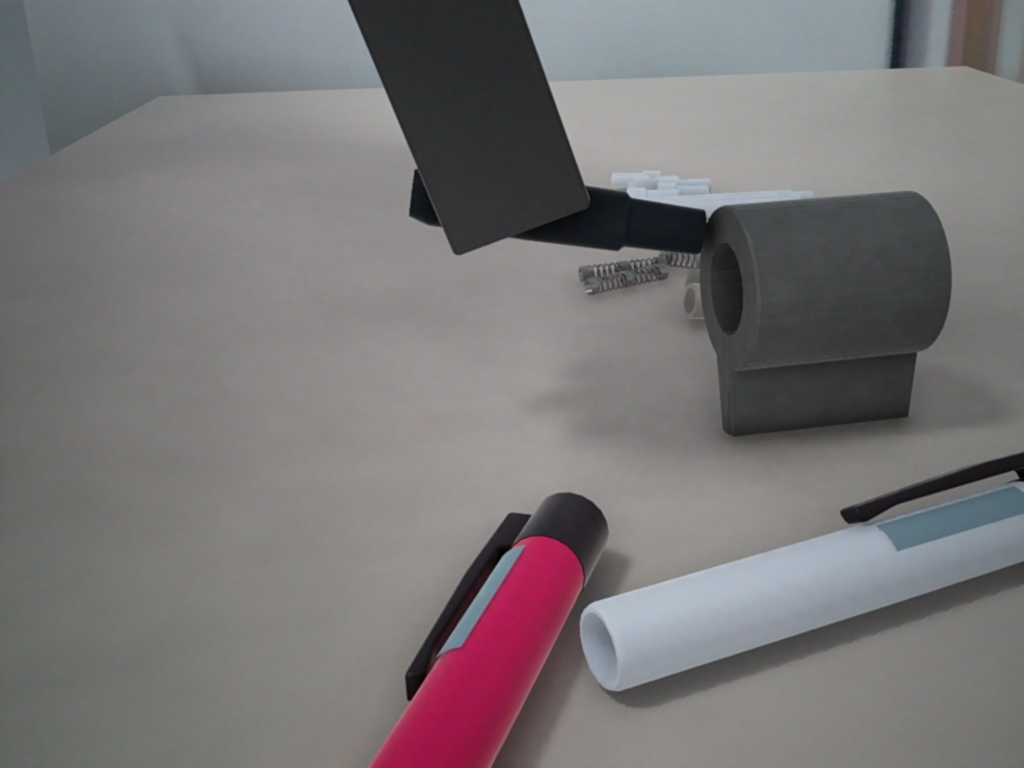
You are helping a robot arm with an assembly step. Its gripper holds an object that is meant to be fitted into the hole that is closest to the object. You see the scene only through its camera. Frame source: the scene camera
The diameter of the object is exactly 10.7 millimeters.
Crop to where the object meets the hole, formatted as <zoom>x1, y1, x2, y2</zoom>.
<zoom>480, 50, 830, 400</zoom>
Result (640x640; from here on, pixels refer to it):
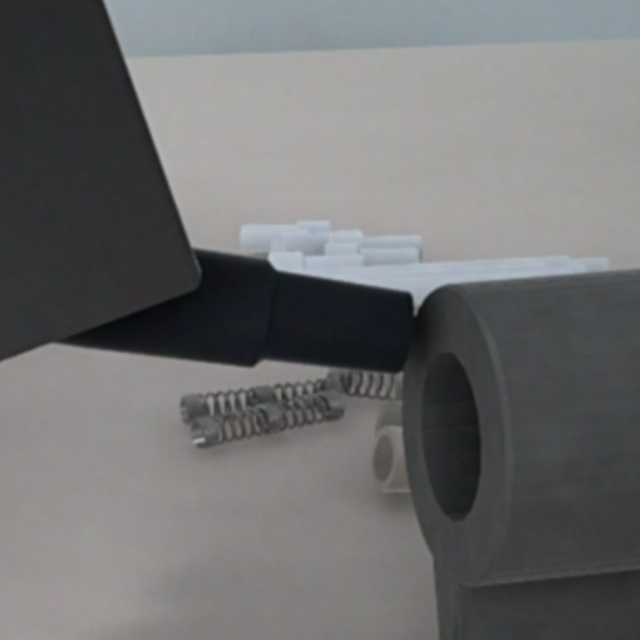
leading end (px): (402, 333)
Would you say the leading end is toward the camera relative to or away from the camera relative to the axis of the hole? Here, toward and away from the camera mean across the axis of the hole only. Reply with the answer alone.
away
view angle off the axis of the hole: 70 deg
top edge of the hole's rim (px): (444, 350)
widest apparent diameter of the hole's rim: 170 px
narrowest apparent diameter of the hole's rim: 58 px
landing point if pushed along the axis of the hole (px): (424, 331)
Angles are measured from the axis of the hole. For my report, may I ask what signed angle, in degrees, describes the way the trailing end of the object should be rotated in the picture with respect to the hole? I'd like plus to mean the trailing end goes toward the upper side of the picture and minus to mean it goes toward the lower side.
-12°
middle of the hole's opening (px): (450, 436)
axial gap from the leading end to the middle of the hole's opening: 2.2 mm
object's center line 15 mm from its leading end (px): (248, 312)
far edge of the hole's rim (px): (421, 437)
